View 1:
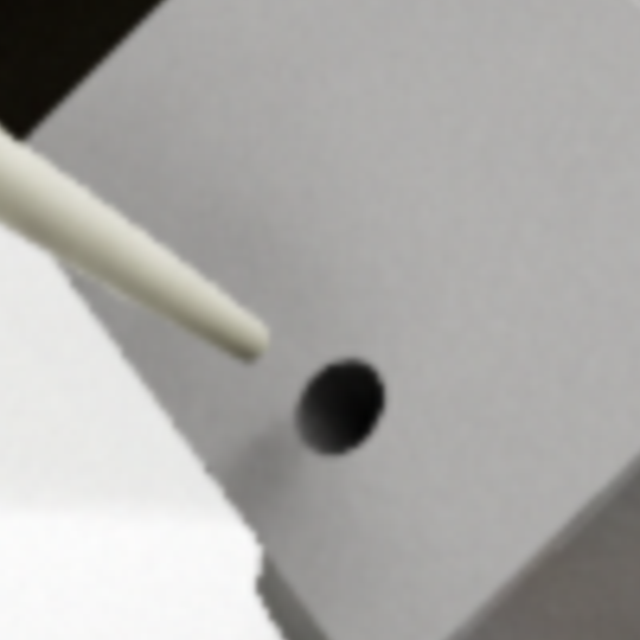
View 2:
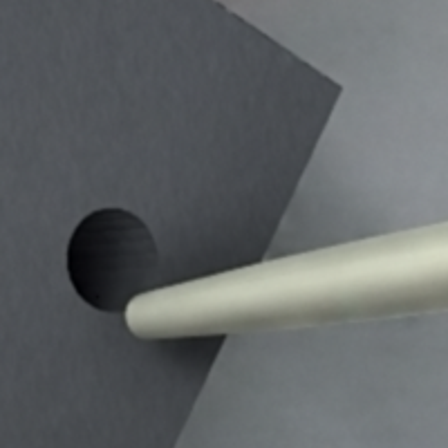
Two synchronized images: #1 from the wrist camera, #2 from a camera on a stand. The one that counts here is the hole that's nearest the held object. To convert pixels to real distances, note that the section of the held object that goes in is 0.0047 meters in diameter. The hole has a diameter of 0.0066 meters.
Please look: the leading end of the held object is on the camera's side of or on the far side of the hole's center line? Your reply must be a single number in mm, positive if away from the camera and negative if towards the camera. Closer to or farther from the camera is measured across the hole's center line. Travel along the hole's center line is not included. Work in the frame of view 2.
-1.2

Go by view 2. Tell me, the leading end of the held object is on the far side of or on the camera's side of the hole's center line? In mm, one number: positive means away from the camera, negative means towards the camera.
-1.2

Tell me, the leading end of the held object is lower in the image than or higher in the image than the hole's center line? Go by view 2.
lower

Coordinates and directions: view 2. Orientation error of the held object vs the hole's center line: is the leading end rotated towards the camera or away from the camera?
towards

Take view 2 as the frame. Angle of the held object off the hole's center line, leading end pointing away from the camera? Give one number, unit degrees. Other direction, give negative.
-5

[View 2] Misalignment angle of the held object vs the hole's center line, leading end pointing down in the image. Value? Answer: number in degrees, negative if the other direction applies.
+4

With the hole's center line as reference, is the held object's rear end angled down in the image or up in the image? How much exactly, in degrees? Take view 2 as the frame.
up, 4°

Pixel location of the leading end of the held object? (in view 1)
[253, 344]

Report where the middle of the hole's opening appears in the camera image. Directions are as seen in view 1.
[340, 407]

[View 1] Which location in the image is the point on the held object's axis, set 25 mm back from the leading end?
[21, 189]

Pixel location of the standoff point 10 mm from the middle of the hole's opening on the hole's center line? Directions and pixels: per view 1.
[247, 332]

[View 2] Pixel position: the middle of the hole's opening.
[112, 260]

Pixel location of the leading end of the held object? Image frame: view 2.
[140, 317]

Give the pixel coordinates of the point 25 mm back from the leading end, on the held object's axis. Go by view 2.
[388, 271]

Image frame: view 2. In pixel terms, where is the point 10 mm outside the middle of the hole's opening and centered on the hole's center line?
[193, 253]

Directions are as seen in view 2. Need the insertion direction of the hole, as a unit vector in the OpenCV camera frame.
[-0.52, 0.05, 0.85]

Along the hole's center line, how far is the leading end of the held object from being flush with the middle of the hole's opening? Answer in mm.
5.1 mm

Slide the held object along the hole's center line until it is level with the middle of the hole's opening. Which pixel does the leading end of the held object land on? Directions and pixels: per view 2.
[99, 320]

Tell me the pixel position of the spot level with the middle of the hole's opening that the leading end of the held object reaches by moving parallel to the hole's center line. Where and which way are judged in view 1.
[300, 382]

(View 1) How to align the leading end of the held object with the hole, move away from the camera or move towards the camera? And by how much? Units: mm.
towards, 3.9 mm
